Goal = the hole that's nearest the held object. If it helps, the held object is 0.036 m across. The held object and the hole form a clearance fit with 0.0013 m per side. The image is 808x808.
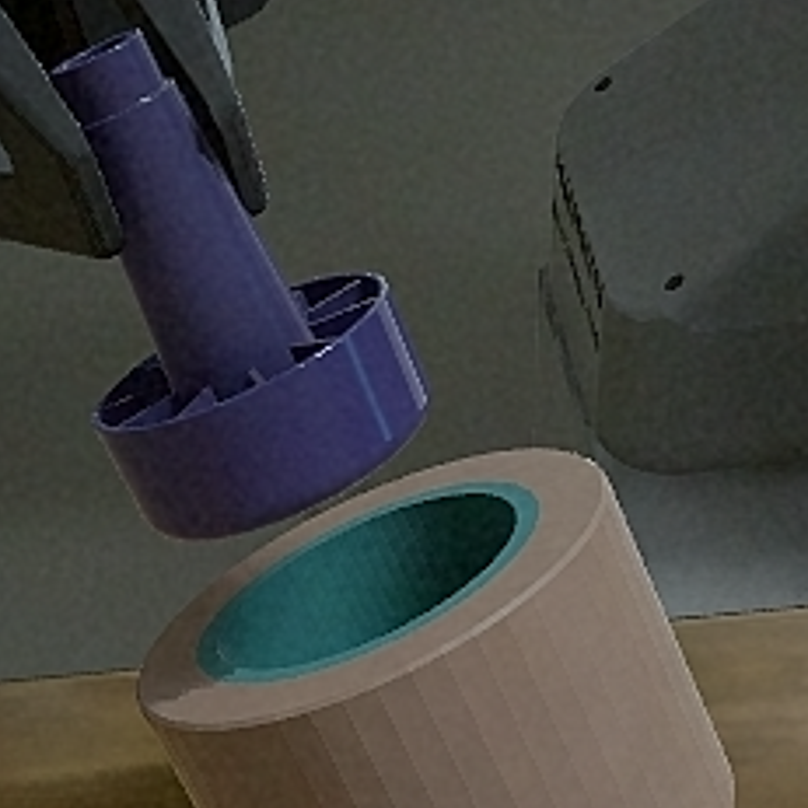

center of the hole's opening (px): (365, 578)
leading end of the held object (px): (295, 470)
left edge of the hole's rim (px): (218, 651)

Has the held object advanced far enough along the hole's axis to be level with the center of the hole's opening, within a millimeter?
no
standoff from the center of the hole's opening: 16.1 mm
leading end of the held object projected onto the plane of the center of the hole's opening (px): (354, 591)

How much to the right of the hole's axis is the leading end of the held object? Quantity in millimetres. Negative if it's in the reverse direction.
-1.8

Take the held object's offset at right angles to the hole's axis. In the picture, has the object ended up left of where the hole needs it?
Yes

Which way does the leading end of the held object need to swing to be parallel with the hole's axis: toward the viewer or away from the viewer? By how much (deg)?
toward, 1 deg
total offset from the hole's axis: 2.9 mm
